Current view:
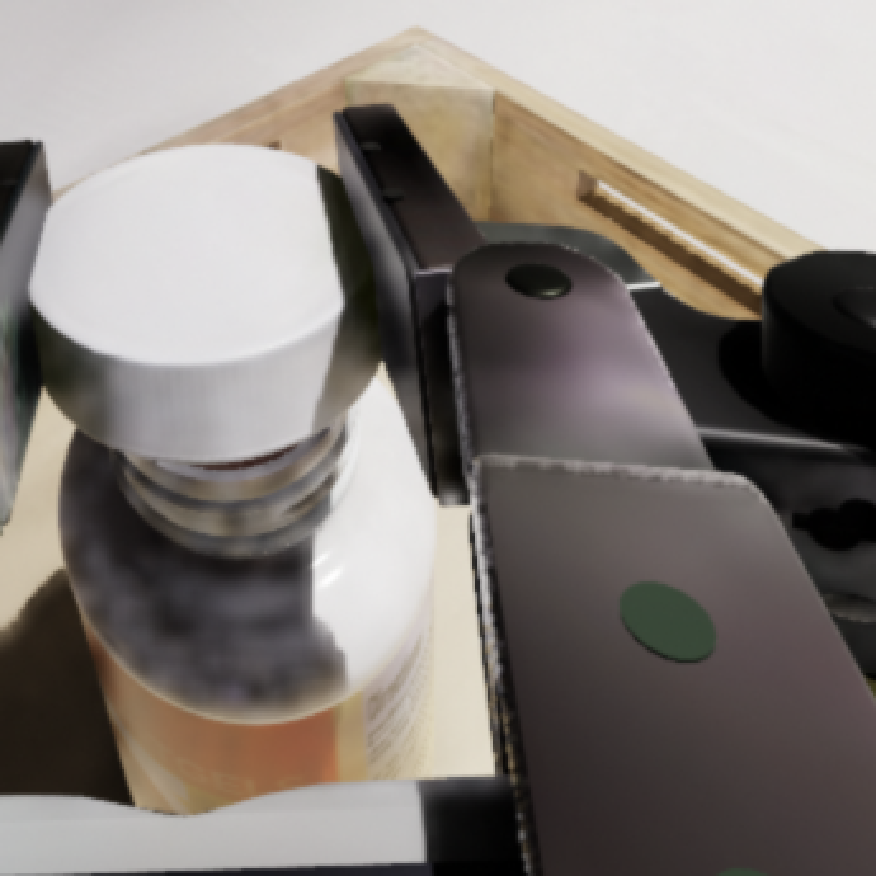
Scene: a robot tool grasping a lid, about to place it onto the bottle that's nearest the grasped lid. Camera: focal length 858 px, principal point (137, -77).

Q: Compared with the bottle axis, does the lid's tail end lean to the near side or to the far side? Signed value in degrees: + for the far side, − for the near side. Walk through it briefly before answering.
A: If it were straight, the lid would be seen about 41° from end-on
It's seen about 51° from end-on
Its tail end leans 51 - 41 = 10° to the far side, so its bottom points to the near side
Answer: 10
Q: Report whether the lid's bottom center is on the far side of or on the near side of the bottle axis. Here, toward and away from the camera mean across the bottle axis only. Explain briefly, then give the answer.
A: Bottom at (207, 318), bottle at (223, 358)
Gap along the axis ≈ 22.7 mm
Pushed straight on, it lands at (226, 446)
Its miss has a component of 87.8 px to the near side
Scale that way ≈ 6.93 px/mm
Offset = 87.8 / 6.93 = 12.7 mm
Answer: Near side
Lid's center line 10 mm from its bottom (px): (197, 242)
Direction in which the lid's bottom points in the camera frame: [0.13, 0.96, 0.24]
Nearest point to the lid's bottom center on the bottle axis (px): (206, 235)
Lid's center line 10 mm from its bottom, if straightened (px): (198, 253)
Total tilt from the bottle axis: 10 degrees
